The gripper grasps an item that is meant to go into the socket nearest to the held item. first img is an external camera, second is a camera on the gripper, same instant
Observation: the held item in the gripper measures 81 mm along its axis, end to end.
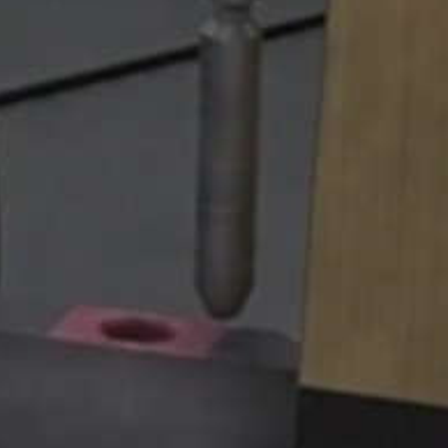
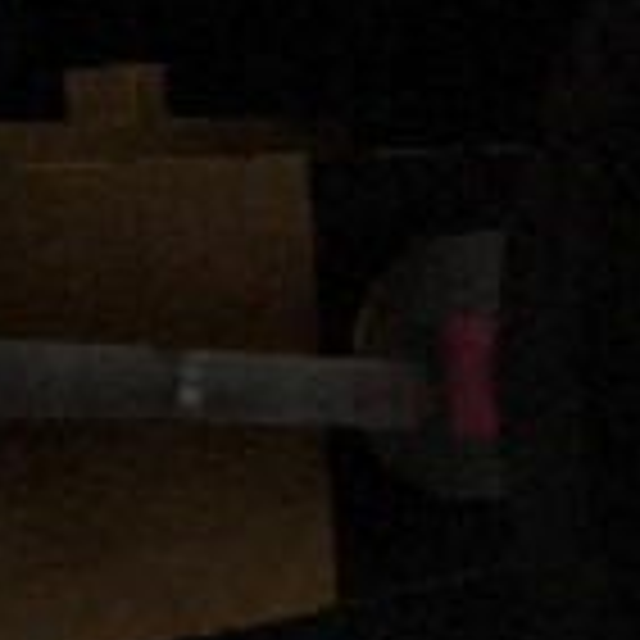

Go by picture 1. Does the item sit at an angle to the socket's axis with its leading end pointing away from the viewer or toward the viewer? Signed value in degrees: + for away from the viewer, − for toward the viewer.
7
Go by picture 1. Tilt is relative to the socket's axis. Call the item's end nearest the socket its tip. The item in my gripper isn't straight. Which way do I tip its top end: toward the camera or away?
Away from the camera.
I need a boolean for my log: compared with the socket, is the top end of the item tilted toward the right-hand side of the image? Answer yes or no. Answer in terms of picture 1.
no
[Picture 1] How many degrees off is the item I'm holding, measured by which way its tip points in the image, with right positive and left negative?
2°
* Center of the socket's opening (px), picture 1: (138, 330)
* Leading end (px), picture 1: (223, 314)
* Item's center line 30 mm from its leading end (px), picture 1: (231, 34)
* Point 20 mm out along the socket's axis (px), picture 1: (150, 139)
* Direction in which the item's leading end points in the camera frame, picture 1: [-0.03, 0.91, 0.41]
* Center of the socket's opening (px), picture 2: (510, 377)
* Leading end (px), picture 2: (430, 394)
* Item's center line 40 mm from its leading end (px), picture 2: (87, 381)
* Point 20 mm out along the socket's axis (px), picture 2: (353, 399)
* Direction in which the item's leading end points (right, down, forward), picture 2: [0.61, 0.01, 0.79]
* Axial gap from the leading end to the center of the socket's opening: 2.4 mm
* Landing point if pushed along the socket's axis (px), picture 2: (448, 392)
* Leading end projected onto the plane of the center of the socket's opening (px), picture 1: (221, 337)
